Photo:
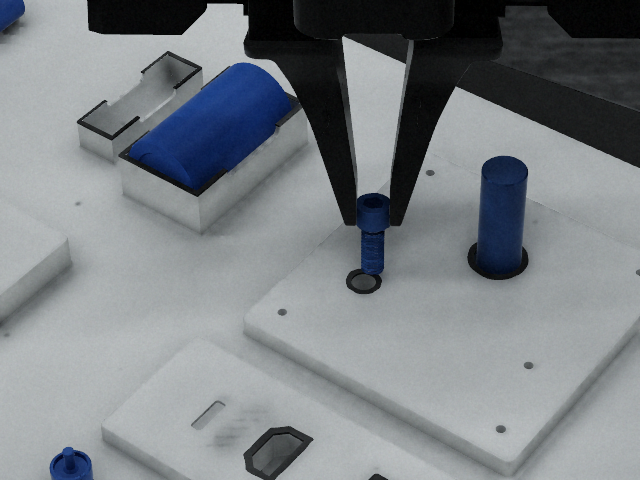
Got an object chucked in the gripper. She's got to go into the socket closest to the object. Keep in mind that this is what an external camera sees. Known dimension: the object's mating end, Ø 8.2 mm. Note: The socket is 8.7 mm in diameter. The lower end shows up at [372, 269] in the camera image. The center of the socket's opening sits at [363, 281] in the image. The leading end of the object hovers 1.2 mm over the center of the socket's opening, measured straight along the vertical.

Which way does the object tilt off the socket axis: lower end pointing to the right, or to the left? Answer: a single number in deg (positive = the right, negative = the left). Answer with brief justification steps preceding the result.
Lower end at [372, 269]
20 mm back along its center line: [373, 222]
If it were straight, that would be at [372, 228]
The difference has a component of 0.7 px to the right
At about 2.88 px/mm, that's 0.7 / 2.88 = 0.2 mm
Its top leans asin(0.2 / 20) = 1° that way, so its lower end points to the left
Final answer: -1
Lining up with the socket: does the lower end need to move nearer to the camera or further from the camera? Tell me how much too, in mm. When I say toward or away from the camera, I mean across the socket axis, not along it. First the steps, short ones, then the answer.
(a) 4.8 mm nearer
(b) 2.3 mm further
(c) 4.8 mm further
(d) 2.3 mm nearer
Lower end at [372, 269], socket at [363, 281]
Gap along the axis ≈ 1.2 mm
Pushed straight in, it lands at [372, 271]
Its miss has a component of 9.5 px further from the camera
Scale that way ≈ 1.99 px/mm
Offset = 9.5 / 1.99 = 4.8 mm
Final answer: a
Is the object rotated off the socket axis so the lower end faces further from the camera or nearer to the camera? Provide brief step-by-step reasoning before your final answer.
If it were straight, the object would be seen about 46° from end-on
It's seen about 54° from end-on
Its top leans 54 - 46 = 8° further from the camera, so its lower end points nearer to the camera
Final answer: Nearer
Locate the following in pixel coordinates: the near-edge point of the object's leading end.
[372, 276]
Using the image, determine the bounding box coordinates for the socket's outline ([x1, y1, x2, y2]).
[351, 272, 376, 289]
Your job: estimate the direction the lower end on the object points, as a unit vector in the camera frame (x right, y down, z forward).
[0.00, 0.81, 0.58]
